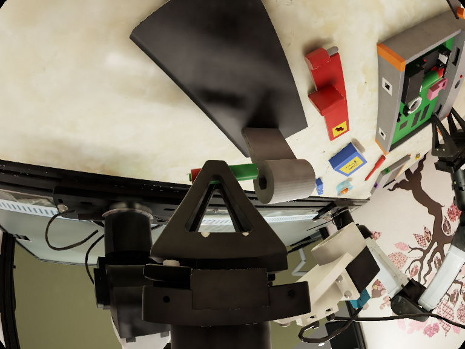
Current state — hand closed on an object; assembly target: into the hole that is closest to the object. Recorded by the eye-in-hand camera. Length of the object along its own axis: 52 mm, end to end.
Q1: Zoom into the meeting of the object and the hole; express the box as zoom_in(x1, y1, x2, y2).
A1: zoom_in(210, 110, 310, 210)
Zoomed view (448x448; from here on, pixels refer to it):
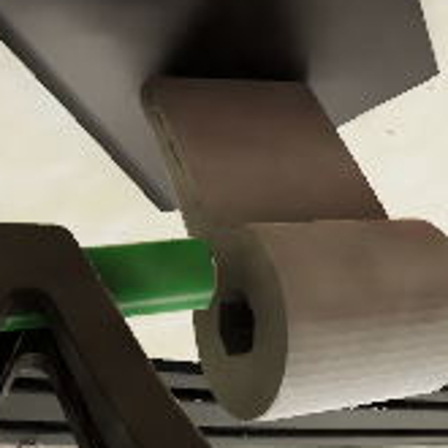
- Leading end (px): [203, 272]
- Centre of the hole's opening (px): [235, 324]
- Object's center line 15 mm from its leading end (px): [122, 280]
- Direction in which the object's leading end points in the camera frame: [0.97, -0.10, 0.24]
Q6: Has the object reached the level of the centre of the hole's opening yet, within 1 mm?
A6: No
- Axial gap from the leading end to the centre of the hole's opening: 5.6 mm
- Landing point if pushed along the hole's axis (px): [231, 270]
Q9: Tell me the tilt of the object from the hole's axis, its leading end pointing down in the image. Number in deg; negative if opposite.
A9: -1.3
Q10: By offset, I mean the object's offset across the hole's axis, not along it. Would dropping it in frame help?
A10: Yes
